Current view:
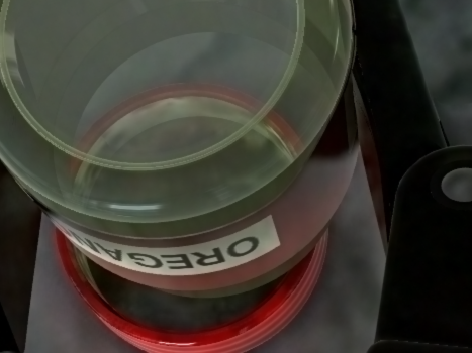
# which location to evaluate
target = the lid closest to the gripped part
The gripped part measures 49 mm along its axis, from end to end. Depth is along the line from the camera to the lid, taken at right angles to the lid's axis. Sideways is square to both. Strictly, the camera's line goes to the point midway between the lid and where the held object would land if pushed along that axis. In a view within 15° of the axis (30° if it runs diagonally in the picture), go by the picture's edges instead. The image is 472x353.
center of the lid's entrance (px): [183, 206]
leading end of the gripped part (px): [204, 158]
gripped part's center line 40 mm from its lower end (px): [157, 50]
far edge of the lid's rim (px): [128, 105]
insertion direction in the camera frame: [0.25, 0.46, 0.85]
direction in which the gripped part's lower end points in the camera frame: [0.22, 0.46, 0.86]
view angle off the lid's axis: 19°
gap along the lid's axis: 21 mm
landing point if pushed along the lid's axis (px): [226, 200]
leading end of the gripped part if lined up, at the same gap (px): [157, 164]
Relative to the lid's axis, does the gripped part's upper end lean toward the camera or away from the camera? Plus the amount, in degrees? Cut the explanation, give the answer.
toward, 1°
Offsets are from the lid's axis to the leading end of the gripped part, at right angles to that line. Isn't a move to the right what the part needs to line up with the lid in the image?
No
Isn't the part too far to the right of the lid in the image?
Yes
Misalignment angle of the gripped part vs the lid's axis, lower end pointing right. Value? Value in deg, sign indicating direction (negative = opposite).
-1
